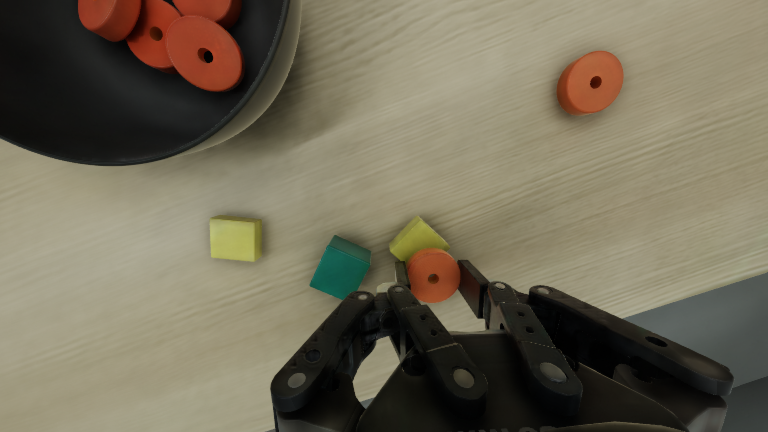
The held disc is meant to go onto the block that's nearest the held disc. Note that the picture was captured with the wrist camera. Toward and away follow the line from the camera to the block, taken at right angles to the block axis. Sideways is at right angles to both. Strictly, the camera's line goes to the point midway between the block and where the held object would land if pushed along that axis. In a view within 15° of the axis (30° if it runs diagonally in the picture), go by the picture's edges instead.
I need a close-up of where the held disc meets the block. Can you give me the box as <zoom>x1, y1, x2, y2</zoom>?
<zoom>370, 180, 520, 330</zoom>
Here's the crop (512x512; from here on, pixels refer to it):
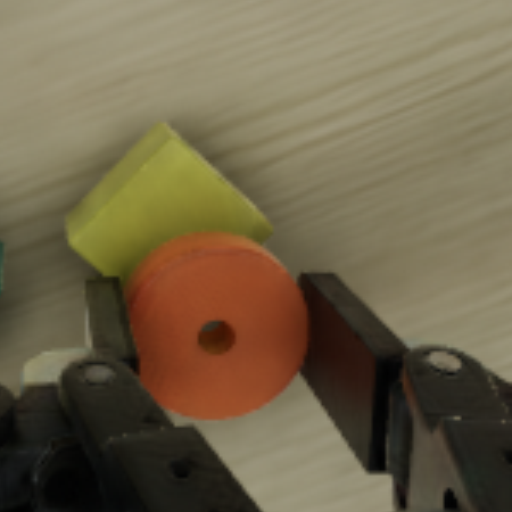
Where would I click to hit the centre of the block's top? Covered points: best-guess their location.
[172, 238]
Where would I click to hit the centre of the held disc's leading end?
[206, 314]
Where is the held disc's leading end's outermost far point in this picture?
[241, 387]
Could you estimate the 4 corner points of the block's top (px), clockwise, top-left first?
[172, 135], [278, 232], [171, 336], [65, 245]
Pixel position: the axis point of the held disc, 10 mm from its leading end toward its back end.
[217, 336]
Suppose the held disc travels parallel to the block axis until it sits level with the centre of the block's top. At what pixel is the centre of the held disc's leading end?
[202, 306]
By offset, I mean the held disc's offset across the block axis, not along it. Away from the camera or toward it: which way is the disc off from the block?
away
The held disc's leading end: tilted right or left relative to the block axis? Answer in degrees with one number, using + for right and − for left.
-1
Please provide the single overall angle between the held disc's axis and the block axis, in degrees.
1
